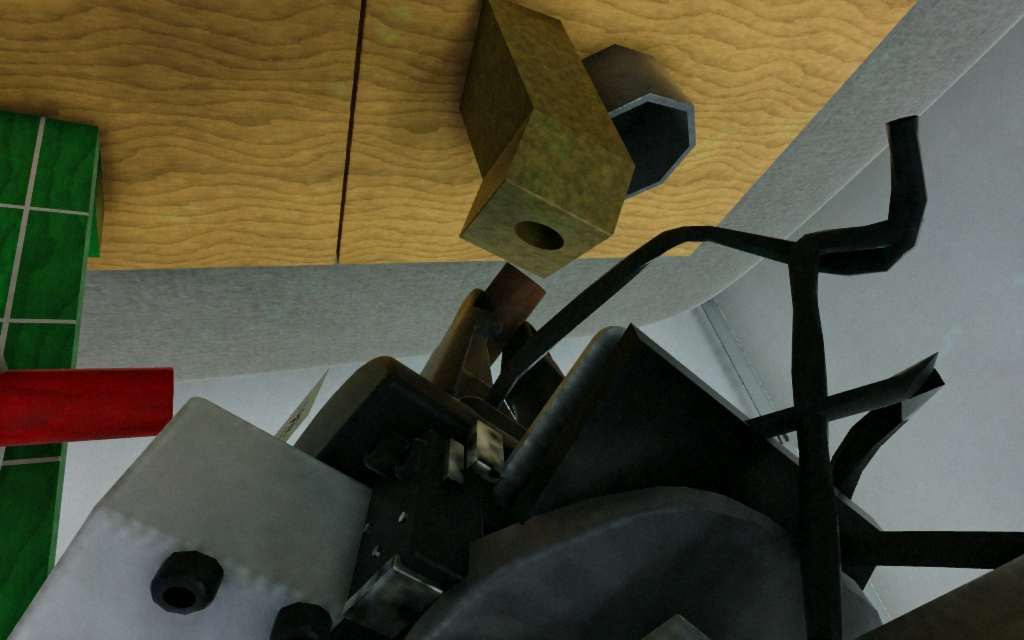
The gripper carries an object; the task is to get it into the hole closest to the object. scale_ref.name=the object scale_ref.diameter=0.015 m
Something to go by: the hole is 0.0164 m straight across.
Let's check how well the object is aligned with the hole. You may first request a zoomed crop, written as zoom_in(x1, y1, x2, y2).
zoom_in(440, 190, 610, 360)
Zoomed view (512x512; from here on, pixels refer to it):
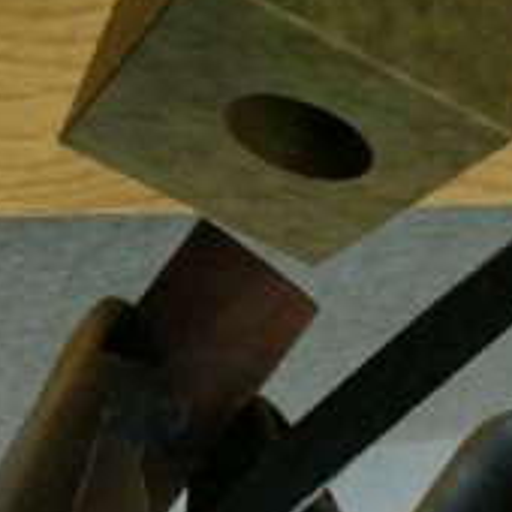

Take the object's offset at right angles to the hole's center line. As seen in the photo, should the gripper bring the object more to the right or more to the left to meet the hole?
It should bring it more to the left.

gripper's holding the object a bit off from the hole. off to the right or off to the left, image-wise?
to the right

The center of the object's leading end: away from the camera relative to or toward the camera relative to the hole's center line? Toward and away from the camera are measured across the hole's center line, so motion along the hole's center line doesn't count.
Toward

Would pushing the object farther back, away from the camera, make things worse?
No

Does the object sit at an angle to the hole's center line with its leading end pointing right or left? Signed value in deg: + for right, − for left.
16.8

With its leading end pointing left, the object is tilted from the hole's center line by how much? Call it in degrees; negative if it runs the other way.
-16.8

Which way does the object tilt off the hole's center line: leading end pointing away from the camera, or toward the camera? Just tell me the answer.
Toward

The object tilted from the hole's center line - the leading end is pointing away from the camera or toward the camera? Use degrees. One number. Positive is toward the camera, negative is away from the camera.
19.6

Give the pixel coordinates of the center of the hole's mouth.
(298, 138)

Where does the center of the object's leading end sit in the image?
(262, 262)

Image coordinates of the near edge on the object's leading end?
(256, 254)

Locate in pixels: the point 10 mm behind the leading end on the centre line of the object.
(200, 343)

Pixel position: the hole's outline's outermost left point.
(223, 111)

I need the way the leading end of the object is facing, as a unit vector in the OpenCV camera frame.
[0.60, -0.80, -0.04]

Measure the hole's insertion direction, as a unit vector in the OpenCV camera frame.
[0.33, -0.90, 0.30]

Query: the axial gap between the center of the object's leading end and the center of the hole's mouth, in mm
16.6 mm

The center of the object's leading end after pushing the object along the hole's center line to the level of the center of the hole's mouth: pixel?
(314, 119)
